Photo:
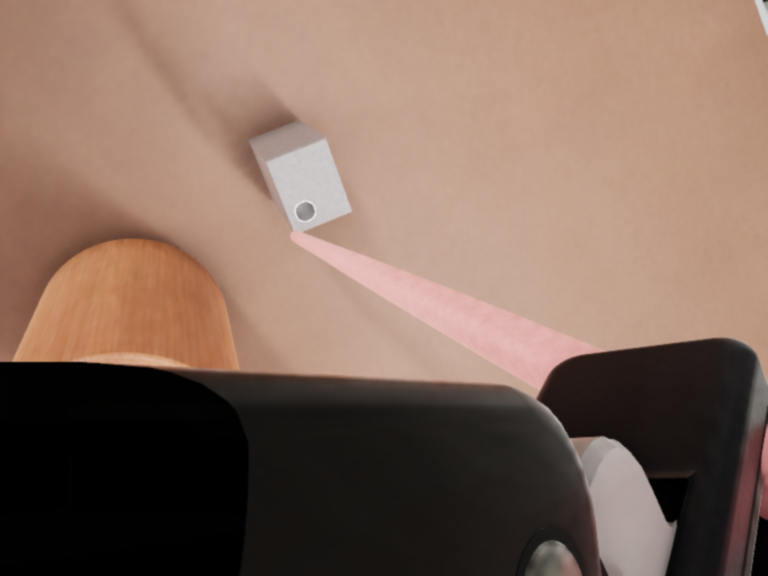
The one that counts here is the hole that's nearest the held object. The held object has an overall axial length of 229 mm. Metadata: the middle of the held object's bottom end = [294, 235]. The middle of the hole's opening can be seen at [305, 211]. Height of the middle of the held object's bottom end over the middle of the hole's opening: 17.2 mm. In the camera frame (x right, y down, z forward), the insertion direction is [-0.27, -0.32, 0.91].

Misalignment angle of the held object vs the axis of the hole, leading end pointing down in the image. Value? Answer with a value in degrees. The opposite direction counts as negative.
8.6
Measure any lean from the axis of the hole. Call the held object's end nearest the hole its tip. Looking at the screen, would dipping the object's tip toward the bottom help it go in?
No
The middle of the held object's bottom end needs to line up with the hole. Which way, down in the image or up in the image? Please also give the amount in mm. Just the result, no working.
up, 4.4 mm
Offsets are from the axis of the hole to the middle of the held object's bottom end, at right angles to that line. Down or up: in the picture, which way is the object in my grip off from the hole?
down
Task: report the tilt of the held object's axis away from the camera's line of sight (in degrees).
13.3°
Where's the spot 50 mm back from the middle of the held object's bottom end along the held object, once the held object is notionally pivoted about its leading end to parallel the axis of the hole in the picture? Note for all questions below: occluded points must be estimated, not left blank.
[322, 278]
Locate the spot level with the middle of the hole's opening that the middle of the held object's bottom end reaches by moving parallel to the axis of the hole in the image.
[287, 224]
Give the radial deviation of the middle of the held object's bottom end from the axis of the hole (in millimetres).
8.3 mm
